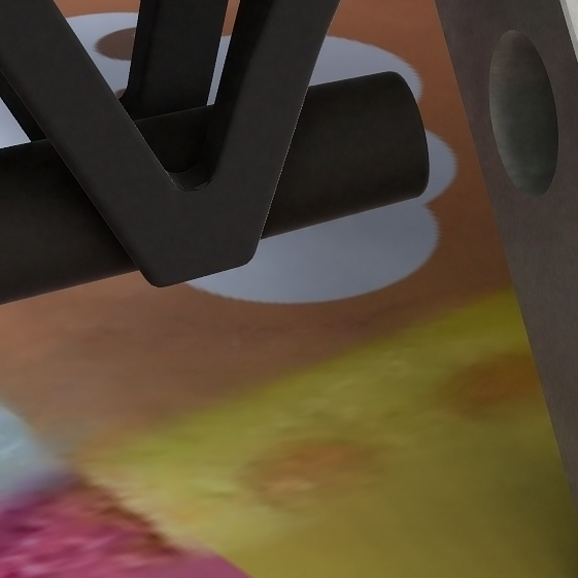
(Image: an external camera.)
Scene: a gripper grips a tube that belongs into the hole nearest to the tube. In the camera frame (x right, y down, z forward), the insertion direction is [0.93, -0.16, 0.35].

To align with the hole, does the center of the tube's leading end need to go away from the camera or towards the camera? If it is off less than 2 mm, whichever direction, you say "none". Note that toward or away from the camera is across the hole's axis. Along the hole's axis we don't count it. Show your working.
Leading end at (408, 133), hole at (522, 114)
Gap along the axis ≈ 17.2 mm
Pushed straight in, it lands at (522, 116)
Its miss has a component of 0.9 px away from the camera
Scale that way ≈ 2.75 px/mm
Offset = 0.9 / 2.75 = 0.3 mm
Answer: none
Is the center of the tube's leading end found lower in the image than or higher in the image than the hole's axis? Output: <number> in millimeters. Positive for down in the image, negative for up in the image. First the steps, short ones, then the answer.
Leading end at (408, 133), hole at (522, 114)
Gap along the axis ≈ 17.2 mm
Pushed straight in, it lands at (522, 116)
Its miss has a component of 1.4 px down in the image
Scale that way ≈ 7.13 px/mm
Offset = 1.4 / 7.13 = 0.2 mm
Answer: +0.2
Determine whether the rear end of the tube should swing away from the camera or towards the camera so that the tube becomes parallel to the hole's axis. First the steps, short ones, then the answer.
Leading end at (408, 133)
50 mm back along its center line: (57, 213)
If it were straight, that would be at (57, 186)
The difference has a component of 5.4 px away from the camera
At about 1.7 px/mm, that's 5.4 / 1.7 = 3.2 mm
Its rear end leans asin(3.2 / 50) = 4° that way, so its leading end points towards the camera
Answer: towards
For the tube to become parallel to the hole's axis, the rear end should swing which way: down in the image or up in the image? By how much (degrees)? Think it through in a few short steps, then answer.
Leading end at (408, 133)
50 mm back along its center line: (57, 213)
If it were straight, that would be at (57, 186)
The difference has a component of 27.2 px down in the image
At about 7.54 px/mm, that's 27.2 / 7.54 = 3.6 mm
Its rear end leans asin(3.6 / 50) = 4° that way, so its leading end points up in the image
Answer: 4° up
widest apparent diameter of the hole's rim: 169 px
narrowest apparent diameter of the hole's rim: 65 px
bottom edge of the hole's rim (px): (535, 198)
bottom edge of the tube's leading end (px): (422, 196)
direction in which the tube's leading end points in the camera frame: [0.93, -0.23, 0.28]
